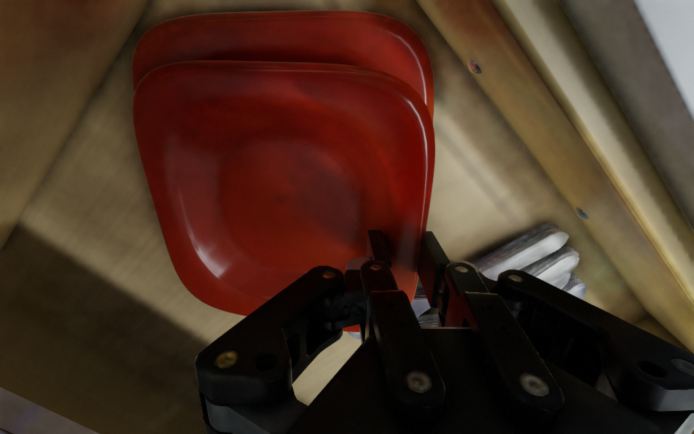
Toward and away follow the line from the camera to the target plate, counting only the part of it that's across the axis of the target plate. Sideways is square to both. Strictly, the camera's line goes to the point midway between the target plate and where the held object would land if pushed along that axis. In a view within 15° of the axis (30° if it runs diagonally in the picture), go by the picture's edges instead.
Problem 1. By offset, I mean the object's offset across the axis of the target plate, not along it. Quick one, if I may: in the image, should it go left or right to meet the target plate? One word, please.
left

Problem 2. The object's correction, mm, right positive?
-8.3 mm

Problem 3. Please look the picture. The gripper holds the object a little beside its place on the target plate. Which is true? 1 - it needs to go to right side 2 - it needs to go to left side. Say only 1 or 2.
2

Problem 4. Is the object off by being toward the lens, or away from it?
Away from the lens, 14.2 mm.

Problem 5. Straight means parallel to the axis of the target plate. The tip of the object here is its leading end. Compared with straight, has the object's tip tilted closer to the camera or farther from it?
Closer to the camera.

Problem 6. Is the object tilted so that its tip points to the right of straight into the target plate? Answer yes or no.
yes

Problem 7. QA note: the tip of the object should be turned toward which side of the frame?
Left
